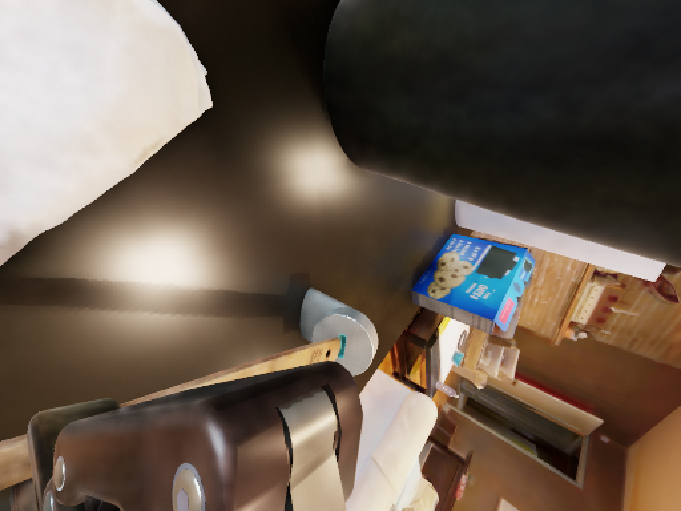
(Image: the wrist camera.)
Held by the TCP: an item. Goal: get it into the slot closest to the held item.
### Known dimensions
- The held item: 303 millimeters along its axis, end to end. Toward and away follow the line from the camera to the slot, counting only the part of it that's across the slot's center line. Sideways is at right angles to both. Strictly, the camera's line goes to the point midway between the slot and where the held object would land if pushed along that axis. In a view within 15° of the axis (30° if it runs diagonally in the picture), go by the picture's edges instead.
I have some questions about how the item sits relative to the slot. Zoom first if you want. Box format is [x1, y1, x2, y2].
[240, 310, 380, 450]
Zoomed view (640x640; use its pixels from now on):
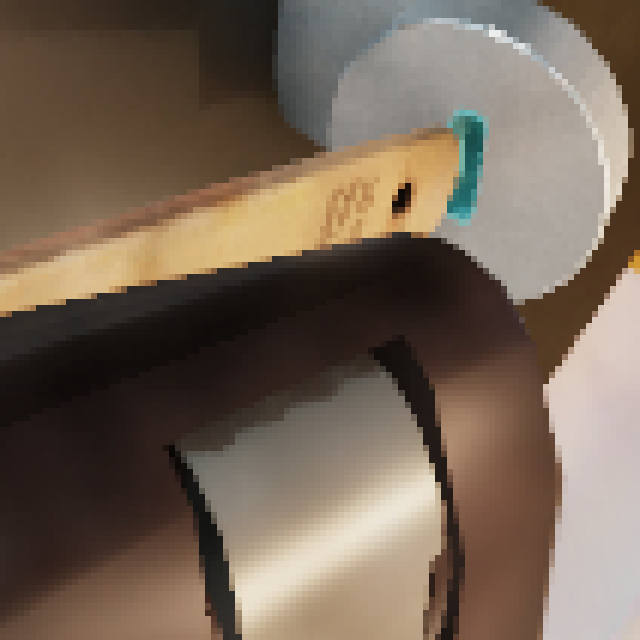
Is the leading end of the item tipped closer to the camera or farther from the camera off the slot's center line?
Farther
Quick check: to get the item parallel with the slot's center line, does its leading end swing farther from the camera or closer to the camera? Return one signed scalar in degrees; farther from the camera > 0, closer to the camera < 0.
-9
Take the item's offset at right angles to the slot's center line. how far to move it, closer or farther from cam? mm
closer, 3.3 mm
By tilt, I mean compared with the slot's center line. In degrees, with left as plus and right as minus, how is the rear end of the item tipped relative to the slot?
+17°
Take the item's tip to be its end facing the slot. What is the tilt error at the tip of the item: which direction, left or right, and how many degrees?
Right, 17°
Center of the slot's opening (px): (461, 165)
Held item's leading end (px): (441, 174)
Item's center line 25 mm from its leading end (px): (374, 199)
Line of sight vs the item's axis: 32°
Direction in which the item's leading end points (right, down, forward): [0.48, 0.12, 0.87]
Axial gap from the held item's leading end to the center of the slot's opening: 1.9 mm
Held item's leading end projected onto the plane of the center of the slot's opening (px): (444, 170)
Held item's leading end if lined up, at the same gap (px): (457, 170)
